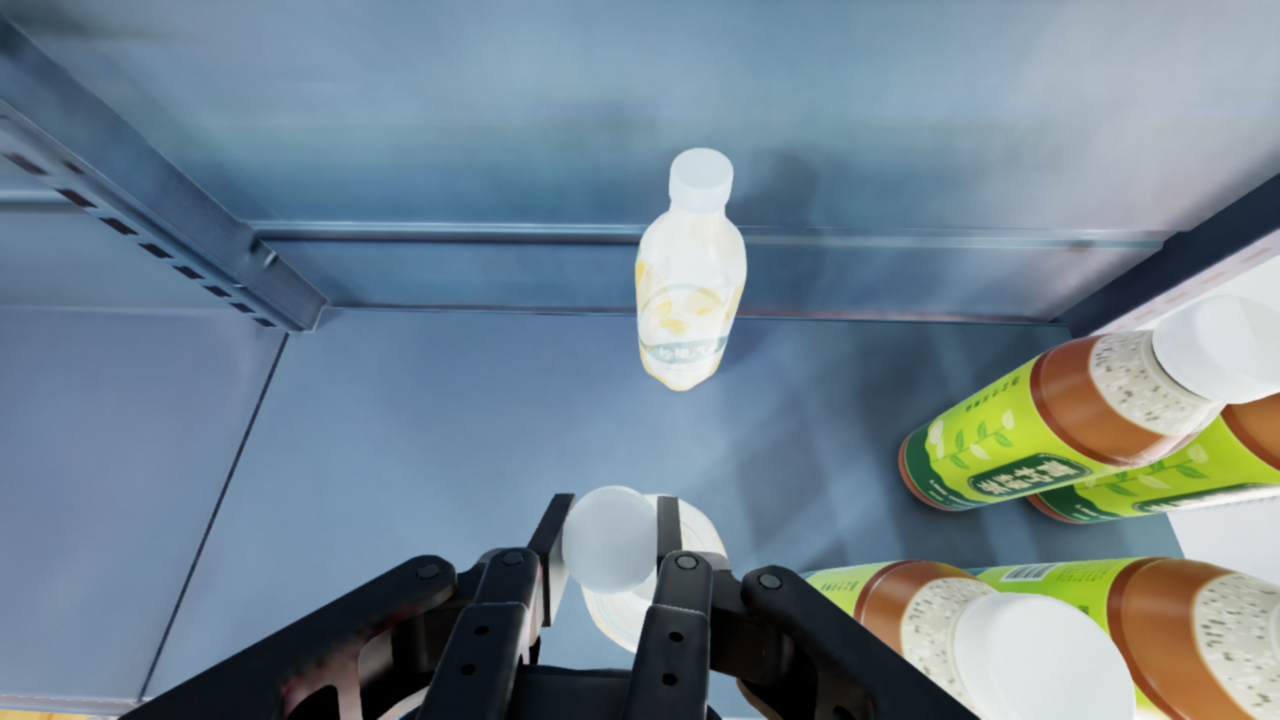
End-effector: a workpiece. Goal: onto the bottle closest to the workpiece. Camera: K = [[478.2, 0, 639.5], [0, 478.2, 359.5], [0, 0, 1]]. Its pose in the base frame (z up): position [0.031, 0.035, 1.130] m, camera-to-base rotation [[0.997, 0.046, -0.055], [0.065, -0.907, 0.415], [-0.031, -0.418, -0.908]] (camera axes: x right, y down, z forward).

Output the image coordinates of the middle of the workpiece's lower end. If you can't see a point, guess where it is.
(614, 534)
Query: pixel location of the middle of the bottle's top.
(654, 561)
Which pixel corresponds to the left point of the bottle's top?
(616, 561)
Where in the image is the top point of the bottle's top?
(654, 520)
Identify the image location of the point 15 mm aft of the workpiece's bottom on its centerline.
(610, 541)
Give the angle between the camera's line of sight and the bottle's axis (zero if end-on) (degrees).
2°
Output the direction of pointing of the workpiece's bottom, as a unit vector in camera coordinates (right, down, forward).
[0.02, 0.21, 0.98]
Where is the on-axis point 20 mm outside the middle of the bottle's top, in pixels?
(654, 558)
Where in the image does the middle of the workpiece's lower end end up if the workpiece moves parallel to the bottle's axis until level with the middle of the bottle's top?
(615, 535)
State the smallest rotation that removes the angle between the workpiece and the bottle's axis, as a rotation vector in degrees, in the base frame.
[-13, -1, 0]
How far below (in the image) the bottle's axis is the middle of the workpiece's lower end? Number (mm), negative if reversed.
-7.8
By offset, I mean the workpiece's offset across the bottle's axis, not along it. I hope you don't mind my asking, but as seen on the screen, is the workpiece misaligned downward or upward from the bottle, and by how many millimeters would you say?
Upward, 7.8 mm
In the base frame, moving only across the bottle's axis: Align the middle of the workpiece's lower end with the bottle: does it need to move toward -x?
no
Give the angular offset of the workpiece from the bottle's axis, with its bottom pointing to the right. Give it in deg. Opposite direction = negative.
0
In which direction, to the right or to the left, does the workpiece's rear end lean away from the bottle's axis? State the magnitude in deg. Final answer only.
0°
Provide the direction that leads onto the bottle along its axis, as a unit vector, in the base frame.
[0.00, 0.00, -1.00]
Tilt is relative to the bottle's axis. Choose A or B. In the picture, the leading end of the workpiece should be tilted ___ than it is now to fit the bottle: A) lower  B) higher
A
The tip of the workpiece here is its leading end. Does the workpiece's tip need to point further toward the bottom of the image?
Yes
